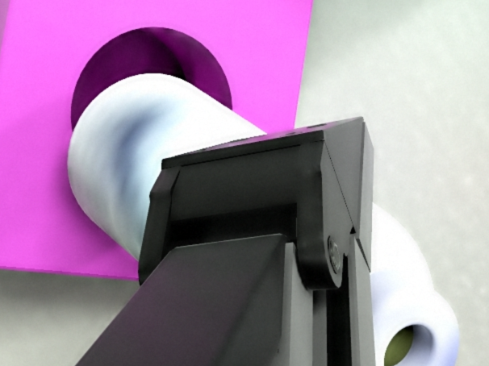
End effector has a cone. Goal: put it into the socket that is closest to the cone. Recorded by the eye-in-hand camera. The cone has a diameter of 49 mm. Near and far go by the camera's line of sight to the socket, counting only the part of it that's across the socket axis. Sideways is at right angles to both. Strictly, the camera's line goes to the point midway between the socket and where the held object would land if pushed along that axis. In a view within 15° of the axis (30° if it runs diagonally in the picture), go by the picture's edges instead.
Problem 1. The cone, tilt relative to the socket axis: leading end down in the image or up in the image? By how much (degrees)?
Up, 5°

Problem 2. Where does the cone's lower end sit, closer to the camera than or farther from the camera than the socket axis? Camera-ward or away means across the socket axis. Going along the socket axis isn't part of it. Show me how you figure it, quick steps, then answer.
Leading end at (144, 152), socket at (154, 112)
Gap along the axis ≈ 9.7 mm
Pushed straight in, it lands at (134, 147)
Its miss has a component of 4.7 px closer to the camera
Scale that way ≈ 3.03 px/mm
Offset = 4.7 / 3.03 = 1.6 mm
Answer: Closer

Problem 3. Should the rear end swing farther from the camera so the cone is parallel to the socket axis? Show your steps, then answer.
If it were straight, the cone would be seen about 20° from end-on
It's seen about 27° from end-on
Its rear end leans 27 - 20 = 7° farther from the camera, so its leading end points closer to the camera
Answer: No
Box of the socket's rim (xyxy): [71, 27, 232, 198]
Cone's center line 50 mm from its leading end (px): (221, 211)
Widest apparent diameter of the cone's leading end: 163 px
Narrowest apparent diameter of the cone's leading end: 145 px
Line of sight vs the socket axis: 20°
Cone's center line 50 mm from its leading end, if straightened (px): (210, 186)
